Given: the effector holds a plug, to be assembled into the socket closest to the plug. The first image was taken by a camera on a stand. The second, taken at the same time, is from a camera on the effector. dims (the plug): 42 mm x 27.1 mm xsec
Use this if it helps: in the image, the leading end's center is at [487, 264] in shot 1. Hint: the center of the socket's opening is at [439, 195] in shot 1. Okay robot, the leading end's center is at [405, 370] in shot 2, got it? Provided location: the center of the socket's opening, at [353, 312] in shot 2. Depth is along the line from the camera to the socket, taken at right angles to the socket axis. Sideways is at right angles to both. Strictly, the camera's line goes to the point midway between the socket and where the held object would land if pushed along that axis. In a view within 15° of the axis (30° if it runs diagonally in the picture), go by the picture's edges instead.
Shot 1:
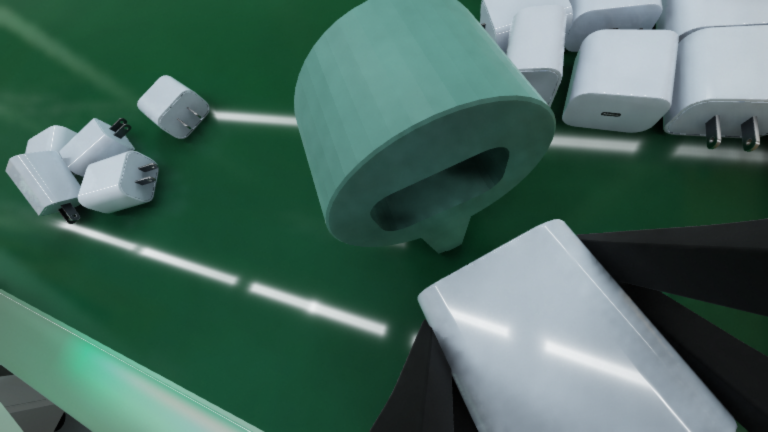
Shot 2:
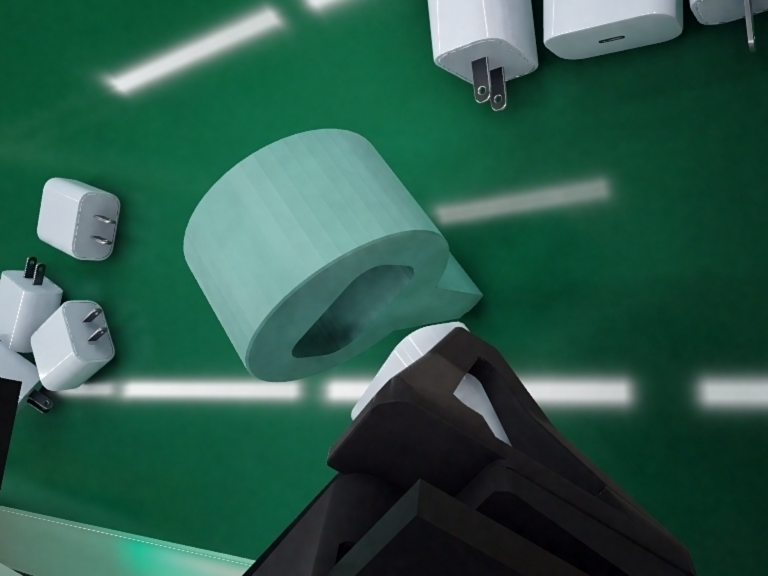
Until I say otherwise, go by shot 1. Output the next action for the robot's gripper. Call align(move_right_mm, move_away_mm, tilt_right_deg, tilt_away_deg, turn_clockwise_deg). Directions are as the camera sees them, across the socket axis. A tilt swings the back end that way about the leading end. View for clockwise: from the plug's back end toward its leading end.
align(-3.0, -1.7, -5, 4, 11)
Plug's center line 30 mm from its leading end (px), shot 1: [560, 380]
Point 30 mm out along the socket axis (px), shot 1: [486, 286]
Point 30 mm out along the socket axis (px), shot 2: [406, 392]
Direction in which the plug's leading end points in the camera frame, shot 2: [-0.52, -0.70, 0.48]
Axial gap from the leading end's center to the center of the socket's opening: 25 mm
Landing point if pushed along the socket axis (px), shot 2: [362, 306]
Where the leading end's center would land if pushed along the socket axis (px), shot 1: [449, 192]
